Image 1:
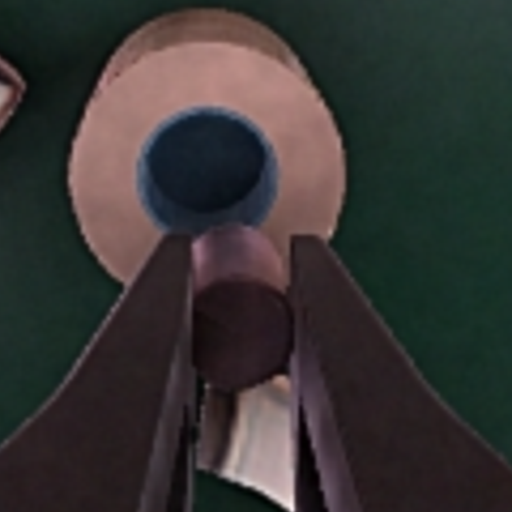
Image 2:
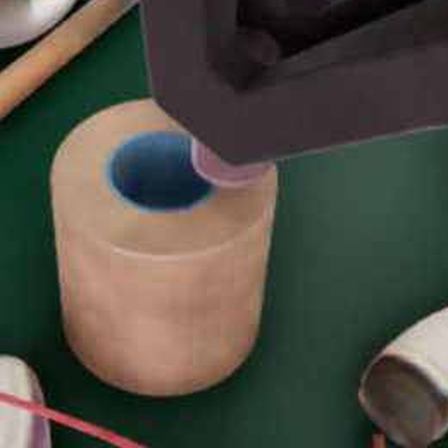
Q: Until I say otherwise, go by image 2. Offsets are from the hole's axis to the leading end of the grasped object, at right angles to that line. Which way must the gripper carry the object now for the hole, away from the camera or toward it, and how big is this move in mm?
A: Away from the camera, 2.5 mm.
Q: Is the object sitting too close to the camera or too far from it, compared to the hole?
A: Too close
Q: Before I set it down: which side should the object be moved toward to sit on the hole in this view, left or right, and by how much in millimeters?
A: Left, 9.3 millimeters
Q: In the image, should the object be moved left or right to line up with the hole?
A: Left
